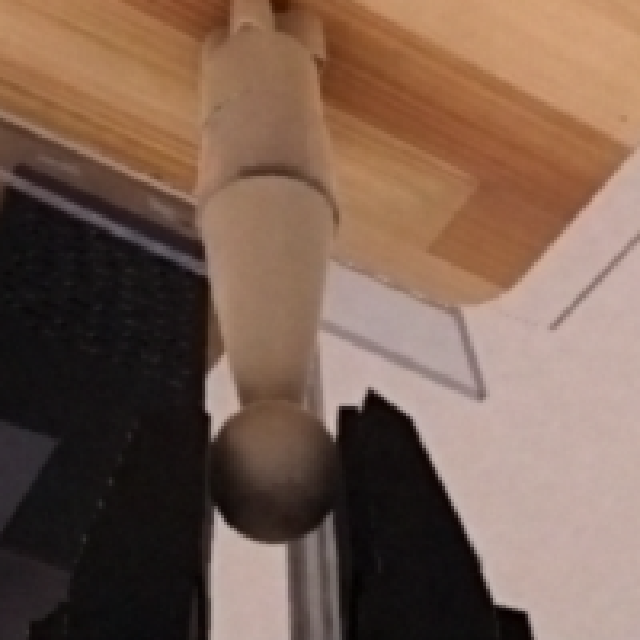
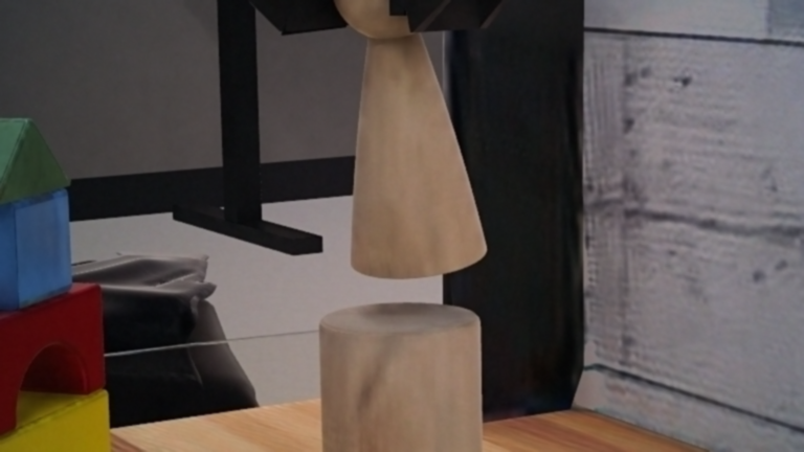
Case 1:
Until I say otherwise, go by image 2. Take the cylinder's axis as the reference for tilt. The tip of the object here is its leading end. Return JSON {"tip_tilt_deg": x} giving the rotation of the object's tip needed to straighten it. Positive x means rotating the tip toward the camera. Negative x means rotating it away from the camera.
{"tip_tilt_deg": 8}
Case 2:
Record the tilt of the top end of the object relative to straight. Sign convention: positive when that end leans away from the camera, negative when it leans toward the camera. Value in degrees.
-8°
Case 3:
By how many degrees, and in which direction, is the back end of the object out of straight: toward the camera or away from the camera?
8°, toward the camera
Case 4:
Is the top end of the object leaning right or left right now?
Left
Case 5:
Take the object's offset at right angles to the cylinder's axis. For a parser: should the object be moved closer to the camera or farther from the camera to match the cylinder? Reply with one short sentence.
It should be moved closer to the camera.
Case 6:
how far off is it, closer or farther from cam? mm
farther, 6.9 mm
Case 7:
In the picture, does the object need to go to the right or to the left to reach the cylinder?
It needs to go to the left.
